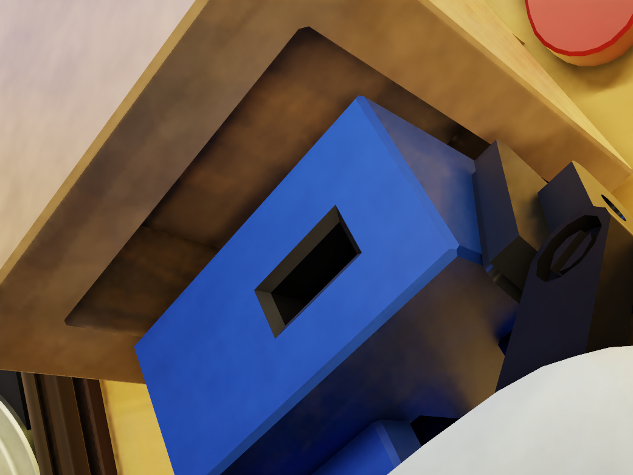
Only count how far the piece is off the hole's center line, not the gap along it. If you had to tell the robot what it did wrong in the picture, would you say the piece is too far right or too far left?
I'd say it's too far right.
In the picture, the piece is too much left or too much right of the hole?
Too much right
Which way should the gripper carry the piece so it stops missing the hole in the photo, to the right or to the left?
It should carry it to the left.
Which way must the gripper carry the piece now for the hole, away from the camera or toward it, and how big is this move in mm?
Toward the camera, 7.8 mm.
